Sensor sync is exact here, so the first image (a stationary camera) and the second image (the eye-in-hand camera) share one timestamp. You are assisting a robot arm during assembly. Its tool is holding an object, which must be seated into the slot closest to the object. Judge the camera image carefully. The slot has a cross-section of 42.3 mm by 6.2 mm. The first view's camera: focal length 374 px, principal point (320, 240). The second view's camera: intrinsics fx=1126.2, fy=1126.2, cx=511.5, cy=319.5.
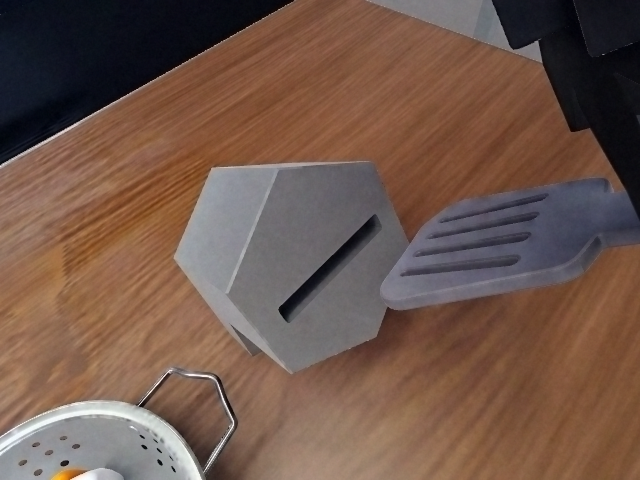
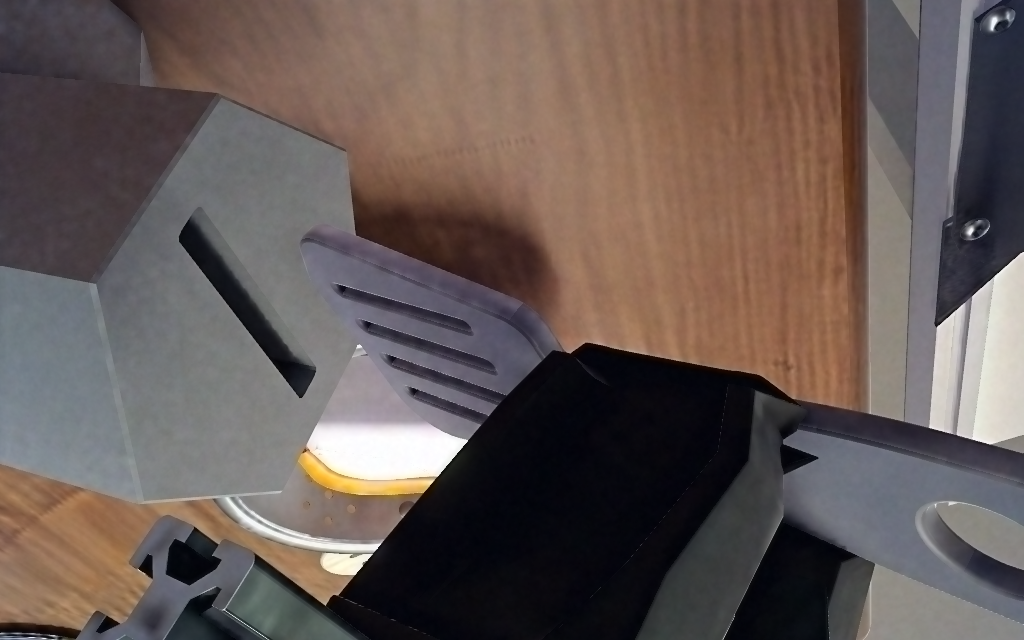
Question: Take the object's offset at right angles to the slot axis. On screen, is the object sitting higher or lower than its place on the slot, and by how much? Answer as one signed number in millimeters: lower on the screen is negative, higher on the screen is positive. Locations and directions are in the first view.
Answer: +8.3 mm
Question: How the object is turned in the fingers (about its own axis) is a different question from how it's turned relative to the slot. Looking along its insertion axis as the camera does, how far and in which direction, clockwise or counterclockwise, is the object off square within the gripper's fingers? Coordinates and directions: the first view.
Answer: It's 6° clockwise off square in the fingers.
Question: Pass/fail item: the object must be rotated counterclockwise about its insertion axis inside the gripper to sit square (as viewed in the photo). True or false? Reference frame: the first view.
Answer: True
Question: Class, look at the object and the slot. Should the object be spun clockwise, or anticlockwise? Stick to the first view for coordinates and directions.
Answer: anticlockwise
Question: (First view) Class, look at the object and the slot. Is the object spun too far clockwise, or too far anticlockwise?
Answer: clockwise
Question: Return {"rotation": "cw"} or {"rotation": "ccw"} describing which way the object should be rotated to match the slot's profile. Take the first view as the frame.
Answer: {"rotation": "ccw"}
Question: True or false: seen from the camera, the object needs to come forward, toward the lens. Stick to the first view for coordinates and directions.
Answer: True
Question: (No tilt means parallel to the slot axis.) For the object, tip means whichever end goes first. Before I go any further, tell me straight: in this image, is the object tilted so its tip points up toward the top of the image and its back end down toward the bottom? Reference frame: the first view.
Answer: No
